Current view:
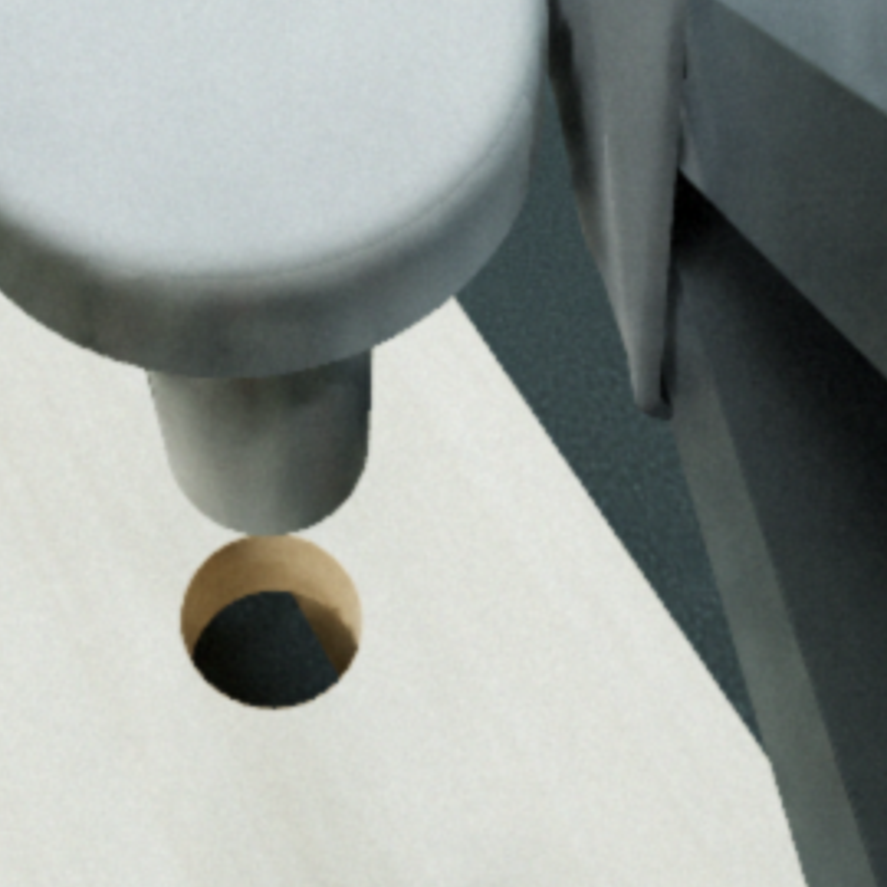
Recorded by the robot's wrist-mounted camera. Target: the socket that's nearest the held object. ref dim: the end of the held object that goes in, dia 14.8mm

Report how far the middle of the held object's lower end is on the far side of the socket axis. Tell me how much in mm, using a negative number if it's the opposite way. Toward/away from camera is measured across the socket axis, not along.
-4.9
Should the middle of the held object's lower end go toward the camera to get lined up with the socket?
No
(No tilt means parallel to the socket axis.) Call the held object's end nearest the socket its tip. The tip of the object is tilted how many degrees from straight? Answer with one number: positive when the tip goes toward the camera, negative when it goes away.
-3°
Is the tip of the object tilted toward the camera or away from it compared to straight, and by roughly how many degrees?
Away from the camera, 3°
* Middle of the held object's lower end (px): (267, 440)
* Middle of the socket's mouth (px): (271, 618)
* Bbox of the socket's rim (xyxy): [181, 534, 362, 708]
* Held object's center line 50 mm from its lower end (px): (226, 46)
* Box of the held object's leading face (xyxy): [165, 346, 369, 539]
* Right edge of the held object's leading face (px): (369, 433)
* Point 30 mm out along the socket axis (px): (258, 456)
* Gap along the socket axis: 42.1 mm
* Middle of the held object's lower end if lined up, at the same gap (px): (251, 378)
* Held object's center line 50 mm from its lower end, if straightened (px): (235, 5)
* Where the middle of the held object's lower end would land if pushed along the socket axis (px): (284, 674)
